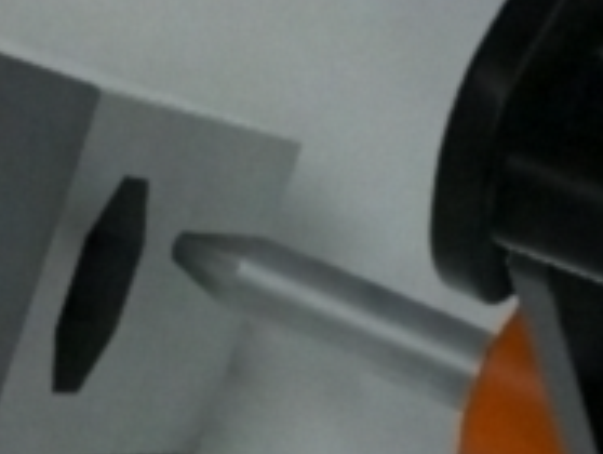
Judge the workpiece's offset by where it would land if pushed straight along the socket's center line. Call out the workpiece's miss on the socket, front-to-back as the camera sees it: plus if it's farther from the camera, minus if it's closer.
+8 mm

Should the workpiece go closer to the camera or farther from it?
Closer

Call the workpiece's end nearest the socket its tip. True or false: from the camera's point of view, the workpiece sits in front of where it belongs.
False

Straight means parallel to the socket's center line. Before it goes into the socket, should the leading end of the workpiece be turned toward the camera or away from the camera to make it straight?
toward

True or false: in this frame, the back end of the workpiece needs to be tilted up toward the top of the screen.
True

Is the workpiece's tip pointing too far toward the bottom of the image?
No

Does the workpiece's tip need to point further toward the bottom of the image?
Yes

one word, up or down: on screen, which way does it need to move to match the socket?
down

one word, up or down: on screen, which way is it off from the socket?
up

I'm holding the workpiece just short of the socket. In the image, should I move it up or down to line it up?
down
